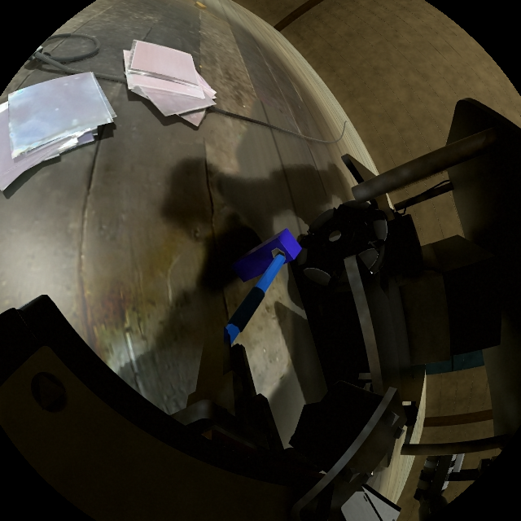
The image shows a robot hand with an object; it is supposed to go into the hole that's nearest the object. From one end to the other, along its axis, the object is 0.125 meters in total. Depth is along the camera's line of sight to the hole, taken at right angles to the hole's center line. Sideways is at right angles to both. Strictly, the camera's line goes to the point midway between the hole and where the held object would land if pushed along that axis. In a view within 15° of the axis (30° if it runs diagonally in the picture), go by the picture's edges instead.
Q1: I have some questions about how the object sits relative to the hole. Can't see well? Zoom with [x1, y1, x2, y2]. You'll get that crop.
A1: [240, 200, 340, 300]
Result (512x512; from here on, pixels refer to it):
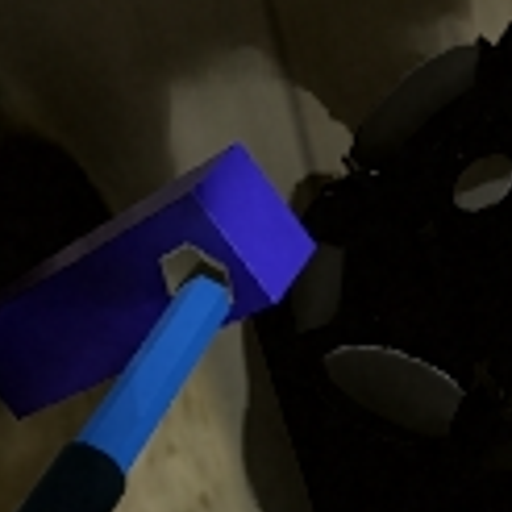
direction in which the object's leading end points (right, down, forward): [0.45, -0.59, 0.67]
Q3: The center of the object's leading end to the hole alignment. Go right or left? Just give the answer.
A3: left
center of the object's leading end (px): (206, 296)
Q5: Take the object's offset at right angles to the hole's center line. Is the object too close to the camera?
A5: Yes.
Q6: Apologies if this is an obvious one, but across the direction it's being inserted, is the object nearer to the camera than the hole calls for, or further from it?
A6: nearer
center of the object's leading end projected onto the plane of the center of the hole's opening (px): (220, 280)
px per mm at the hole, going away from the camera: 4.0
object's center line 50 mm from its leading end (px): (76, 493)
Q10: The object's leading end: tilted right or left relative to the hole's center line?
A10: left
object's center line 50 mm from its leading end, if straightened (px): (60, 480)
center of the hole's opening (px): (197, 280)
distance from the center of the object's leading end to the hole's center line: 4.9 mm
